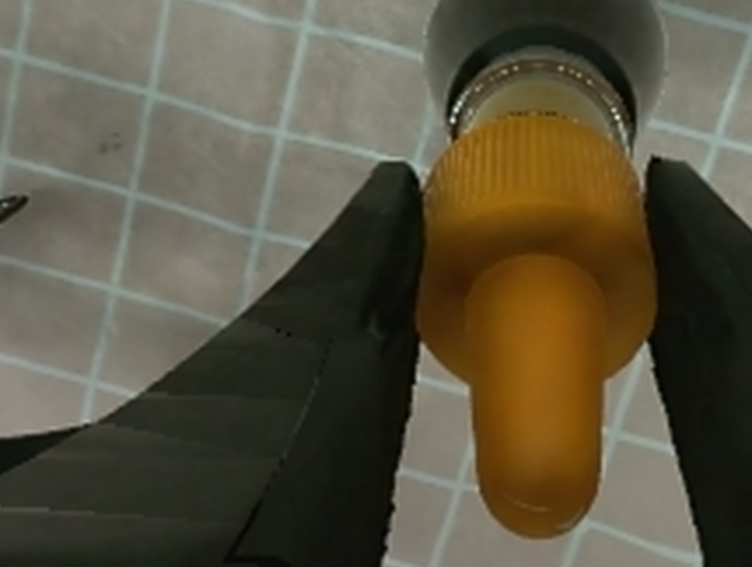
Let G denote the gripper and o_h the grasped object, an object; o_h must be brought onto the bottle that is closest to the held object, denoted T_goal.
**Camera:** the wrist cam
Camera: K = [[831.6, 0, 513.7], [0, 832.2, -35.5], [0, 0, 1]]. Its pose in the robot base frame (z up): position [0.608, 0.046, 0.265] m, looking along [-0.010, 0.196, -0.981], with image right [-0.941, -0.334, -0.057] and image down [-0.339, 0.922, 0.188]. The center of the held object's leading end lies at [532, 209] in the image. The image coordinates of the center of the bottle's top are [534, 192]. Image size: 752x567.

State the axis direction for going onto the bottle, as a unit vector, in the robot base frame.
[0.00, 0.00, -1.00]

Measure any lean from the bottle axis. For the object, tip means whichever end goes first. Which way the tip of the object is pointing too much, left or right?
It points too much to the left.

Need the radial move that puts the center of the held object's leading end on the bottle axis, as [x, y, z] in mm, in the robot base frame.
[-0.1, -0.2, 0.0]

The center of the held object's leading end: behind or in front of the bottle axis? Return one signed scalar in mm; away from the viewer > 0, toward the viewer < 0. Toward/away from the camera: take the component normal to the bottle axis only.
0

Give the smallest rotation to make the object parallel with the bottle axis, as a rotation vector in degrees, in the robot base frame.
[7, 6, 0]

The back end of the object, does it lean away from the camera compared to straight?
Yes

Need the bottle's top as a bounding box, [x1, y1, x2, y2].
[449, 110, 621, 270]

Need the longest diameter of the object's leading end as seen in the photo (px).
221 px

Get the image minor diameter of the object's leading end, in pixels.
187 px

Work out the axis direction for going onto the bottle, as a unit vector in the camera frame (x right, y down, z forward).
[0.06, -0.19, 0.98]

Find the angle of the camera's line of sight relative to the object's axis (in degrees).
36 degrees

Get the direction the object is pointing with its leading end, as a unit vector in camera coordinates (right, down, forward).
[0.00, -0.33, 0.94]

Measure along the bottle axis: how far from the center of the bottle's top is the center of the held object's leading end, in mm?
5 mm

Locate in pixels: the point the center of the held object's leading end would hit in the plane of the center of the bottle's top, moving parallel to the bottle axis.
[533, 193]

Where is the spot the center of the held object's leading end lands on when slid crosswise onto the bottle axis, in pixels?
[533, 208]
